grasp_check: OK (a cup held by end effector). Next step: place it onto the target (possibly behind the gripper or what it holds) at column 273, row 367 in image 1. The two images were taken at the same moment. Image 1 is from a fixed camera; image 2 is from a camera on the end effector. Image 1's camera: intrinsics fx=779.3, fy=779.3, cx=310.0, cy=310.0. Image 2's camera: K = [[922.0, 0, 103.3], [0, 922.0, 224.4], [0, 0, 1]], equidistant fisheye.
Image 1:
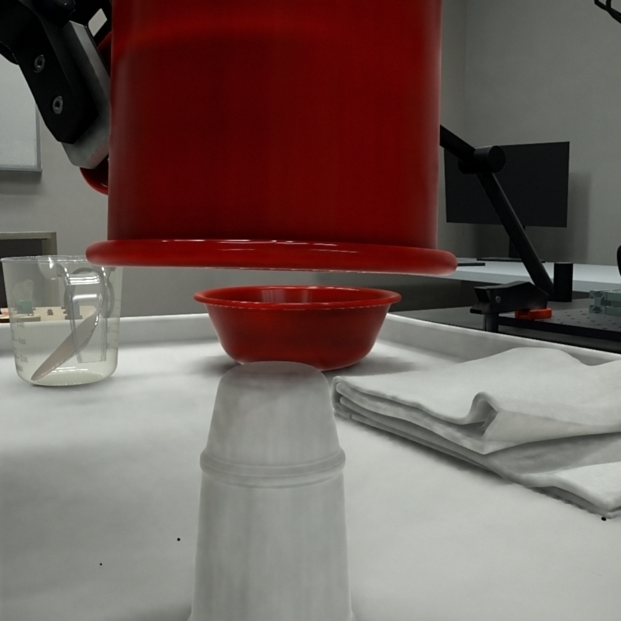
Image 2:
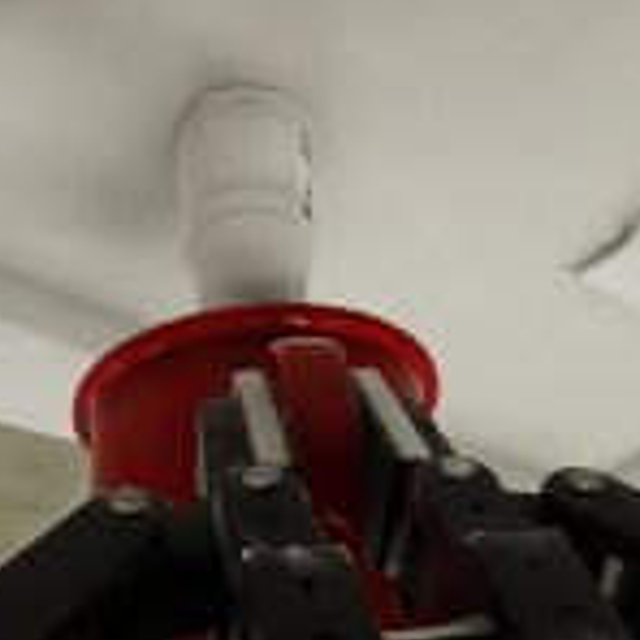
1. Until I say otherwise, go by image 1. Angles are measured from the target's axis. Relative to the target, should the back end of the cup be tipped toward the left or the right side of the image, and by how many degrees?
Toward the left side, 1.6 degrees
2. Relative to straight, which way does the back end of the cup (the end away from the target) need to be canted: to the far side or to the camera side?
Camera side
